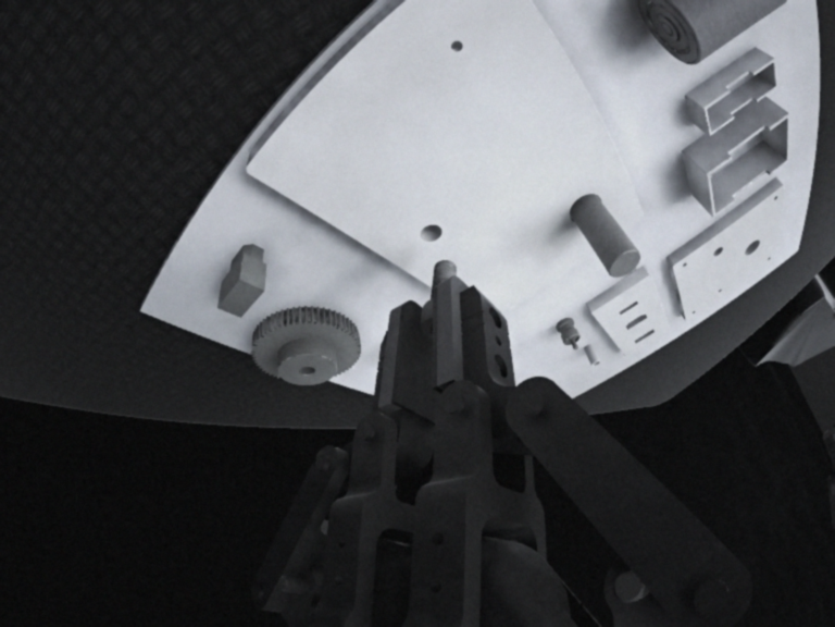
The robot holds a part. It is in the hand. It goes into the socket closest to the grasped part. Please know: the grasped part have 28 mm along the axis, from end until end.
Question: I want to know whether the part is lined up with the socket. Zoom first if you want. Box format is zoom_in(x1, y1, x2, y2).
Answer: zoom_in(370, 170, 500, 300)
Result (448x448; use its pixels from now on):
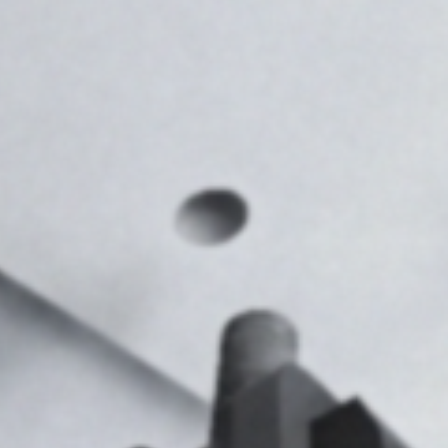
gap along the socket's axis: 25 mm
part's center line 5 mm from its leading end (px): (257, 370)

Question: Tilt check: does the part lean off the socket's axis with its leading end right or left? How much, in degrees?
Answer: 16° right
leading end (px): (260, 337)
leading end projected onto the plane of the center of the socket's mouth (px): (207, 183)
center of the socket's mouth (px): (210, 219)
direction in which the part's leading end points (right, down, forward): [0.11, -0.76, 0.64]
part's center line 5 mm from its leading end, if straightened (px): (272, 372)

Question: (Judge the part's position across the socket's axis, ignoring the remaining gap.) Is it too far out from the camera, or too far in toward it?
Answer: Too far in toward the camera, 6 mm.

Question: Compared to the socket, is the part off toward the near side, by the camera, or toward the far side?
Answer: Toward the near side, 6 mm.
